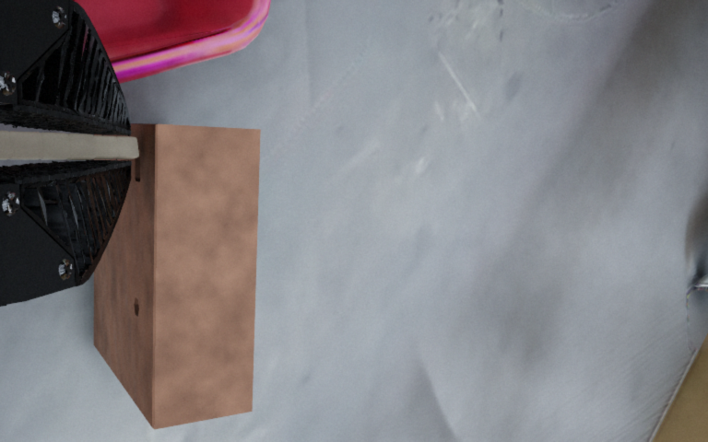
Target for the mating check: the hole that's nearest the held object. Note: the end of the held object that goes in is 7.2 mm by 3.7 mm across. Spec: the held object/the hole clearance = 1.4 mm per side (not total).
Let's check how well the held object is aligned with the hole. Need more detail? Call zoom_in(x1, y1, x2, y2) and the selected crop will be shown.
zoom_in(10, 70, 160, 220)
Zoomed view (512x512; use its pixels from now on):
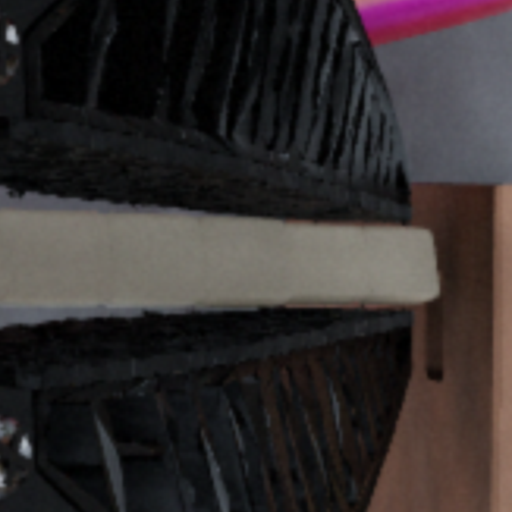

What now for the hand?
Swing the held object's back end 18° further from the camera, pivoting on its leading end. Roll it 14° clockwise, as seen from its back end. Shift the held object 5.3 mm toward the bottom of the picture and 2.8 mm further from the camera. Then push it straight in.

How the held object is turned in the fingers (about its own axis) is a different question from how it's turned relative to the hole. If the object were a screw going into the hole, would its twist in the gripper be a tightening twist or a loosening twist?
It would be a loosening twist of 12 degrees.

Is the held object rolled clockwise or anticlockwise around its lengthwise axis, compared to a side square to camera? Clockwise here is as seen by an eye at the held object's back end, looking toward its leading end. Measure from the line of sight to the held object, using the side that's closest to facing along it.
Anticlockwise
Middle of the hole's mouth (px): (434, 325)
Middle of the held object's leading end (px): (428, 266)
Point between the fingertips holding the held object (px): (363, 265)
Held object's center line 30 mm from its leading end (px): (91, 259)
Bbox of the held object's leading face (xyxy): [413, 229, 442, 304]
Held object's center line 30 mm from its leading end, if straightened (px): (58, 254)
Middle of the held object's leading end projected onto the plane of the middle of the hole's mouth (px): (442, 267)
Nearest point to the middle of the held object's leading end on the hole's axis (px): (420, 325)
